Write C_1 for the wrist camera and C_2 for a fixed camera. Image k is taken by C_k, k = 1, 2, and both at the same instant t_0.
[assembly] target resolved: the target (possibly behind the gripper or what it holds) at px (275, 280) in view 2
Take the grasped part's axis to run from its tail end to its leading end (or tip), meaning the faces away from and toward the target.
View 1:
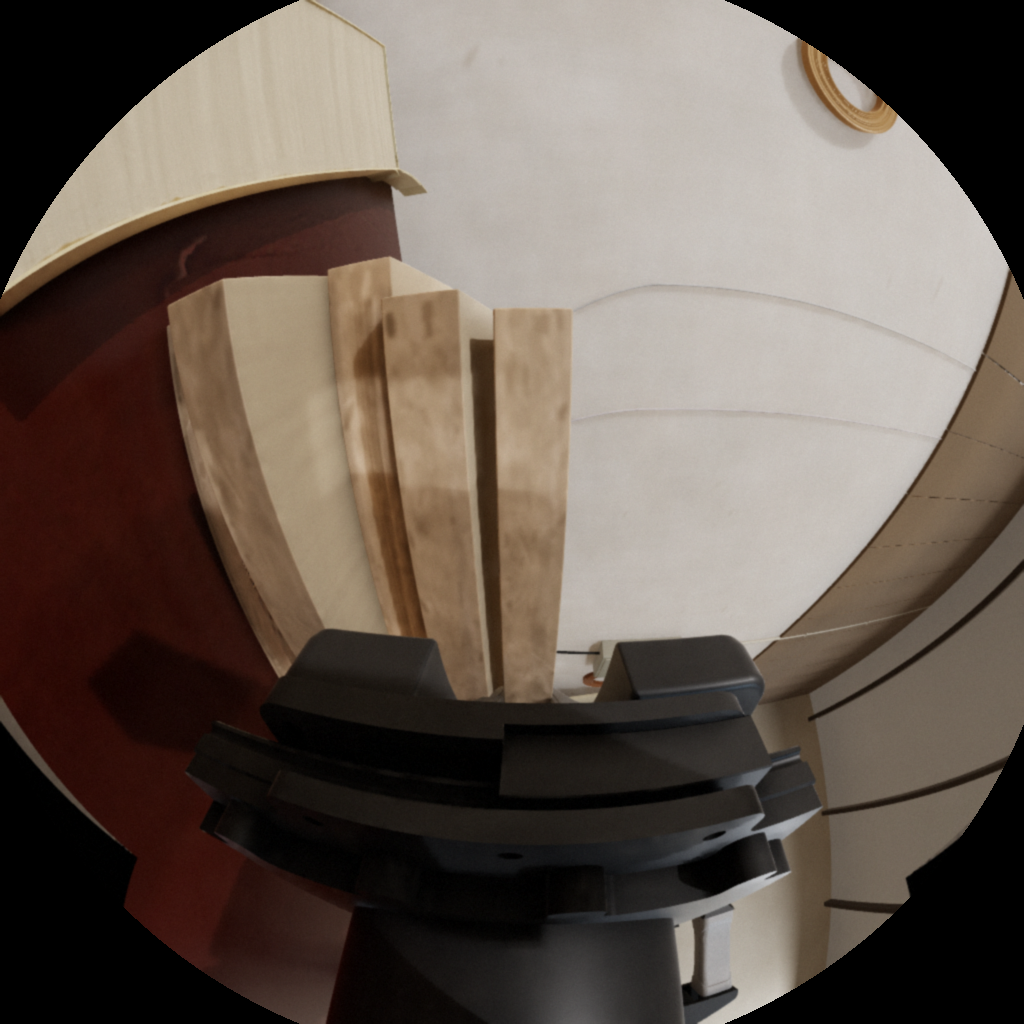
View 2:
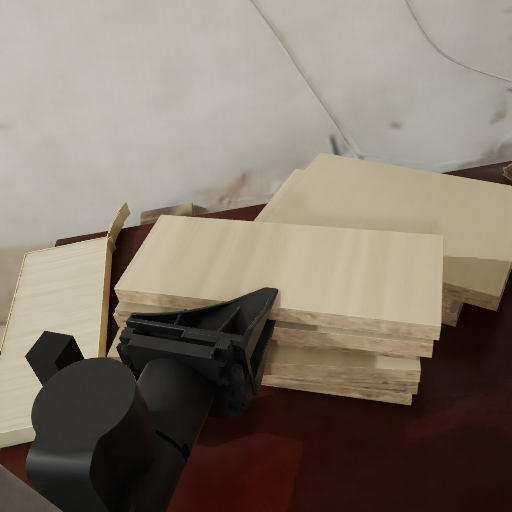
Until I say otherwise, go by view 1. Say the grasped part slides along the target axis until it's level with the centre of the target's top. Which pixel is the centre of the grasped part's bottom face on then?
[505, 635]

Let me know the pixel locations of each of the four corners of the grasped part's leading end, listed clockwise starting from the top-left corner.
[492, 308], [517, 328], [518, 708], [509, 831]

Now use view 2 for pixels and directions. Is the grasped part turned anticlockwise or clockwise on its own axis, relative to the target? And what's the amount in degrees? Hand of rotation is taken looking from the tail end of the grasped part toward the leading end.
1° clockwise

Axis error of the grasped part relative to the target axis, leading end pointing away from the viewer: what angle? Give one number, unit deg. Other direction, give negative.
0

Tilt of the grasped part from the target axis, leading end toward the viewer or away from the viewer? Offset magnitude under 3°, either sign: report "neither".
neither

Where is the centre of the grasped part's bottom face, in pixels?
[280, 275]

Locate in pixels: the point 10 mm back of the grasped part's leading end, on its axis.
[279, 267]

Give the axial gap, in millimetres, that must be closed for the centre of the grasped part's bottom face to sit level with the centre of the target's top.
4 mm

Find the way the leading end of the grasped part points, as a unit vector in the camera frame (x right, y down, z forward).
[0.12, 0.75, 0.65]

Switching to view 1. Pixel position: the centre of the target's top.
[504, 634]

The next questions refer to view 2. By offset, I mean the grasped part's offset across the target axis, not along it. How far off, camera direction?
2 mm too far from the camera.

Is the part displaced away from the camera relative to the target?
Yes

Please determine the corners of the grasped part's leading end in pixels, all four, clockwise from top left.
[164, 227], [442, 249], [439, 340], [118, 301]

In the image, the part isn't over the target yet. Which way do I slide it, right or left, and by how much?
Left, 6 mm

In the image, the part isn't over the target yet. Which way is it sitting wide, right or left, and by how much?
Right, 6 mm

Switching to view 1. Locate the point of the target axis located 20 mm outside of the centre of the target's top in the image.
[546, 635]

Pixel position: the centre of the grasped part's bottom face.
[513, 635]

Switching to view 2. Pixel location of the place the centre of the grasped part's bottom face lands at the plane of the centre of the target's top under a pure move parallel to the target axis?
[281, 278]

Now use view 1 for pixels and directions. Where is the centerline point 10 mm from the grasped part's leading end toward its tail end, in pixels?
[534, 636]

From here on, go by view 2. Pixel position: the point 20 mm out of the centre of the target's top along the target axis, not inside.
[273, 264]

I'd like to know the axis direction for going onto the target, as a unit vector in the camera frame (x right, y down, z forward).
[0.13, 0.75, 0.65]

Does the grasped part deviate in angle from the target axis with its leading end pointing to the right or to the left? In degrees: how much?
1° left

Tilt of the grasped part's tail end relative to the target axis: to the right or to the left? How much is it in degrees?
1° right
